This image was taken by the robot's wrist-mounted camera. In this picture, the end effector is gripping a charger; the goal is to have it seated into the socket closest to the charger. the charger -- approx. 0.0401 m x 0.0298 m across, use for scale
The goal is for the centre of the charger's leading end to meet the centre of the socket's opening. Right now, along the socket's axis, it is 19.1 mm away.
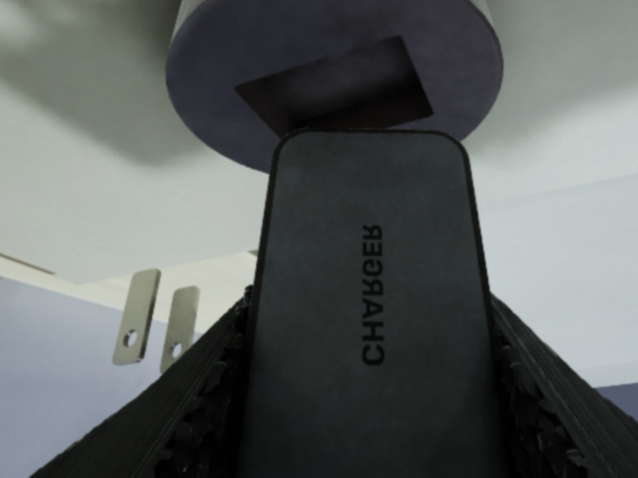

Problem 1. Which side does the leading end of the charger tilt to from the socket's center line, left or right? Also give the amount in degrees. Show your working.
Leading end at (368, 163)
50 mm back along its center line: (369, 415)
If it were straight, that would be at (389, 414)
The difference has a component of 20.2 px left
At about 5.9 px/mm, that's 20.2 / 5.9 = 3.4 mm
Its tail end leans asin(3.4 / 50) = 4° that way, so its leading end points right
Answer: Right, 4°

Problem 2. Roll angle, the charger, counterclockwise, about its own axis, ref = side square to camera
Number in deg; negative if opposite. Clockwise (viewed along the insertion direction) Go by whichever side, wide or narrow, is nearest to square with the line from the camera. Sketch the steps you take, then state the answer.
Across its leading end, its midline runs from (297, 161) to (440, 164)
Square to the camera, that would run from (297, 163) to (440, 162)
So it's rolled about 2° clockwise
Answer: -2

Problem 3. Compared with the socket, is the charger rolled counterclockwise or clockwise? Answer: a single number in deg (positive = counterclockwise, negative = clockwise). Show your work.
Across its leading end, its midline runs from (297, 161) to (440, 164)
Matched to the socket, that would run from (304, 175) to (439, 149)
So it's rolled about 22° clockwise
Answer: -22

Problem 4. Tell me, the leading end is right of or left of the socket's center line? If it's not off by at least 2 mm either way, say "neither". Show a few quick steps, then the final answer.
Leading end at (368, 163), socket at (339, 102)
Gap along the axis ≈ 19.1 mm
Pushed straight in, it lands at (363, 100)
Its miss has a component of 24.5 px right
Scale that way ≈ 3.85 px/mm
Offset = 24.5 / 3.85 = 6.4 mm
Answer: Right

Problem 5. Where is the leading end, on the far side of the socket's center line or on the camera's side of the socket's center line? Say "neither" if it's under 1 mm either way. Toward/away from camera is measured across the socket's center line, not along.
neither

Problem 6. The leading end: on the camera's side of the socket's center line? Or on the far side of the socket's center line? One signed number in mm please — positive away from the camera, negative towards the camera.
0.0

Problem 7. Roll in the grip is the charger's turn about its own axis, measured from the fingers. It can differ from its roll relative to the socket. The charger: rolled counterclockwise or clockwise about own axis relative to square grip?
Clockwise

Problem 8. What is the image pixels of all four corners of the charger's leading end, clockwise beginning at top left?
(290, 125), (451, 127), (431, 193), (302, 191)

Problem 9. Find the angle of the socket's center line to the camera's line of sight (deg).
51°

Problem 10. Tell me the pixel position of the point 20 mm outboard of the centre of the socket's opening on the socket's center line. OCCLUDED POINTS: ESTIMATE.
(342, 168)
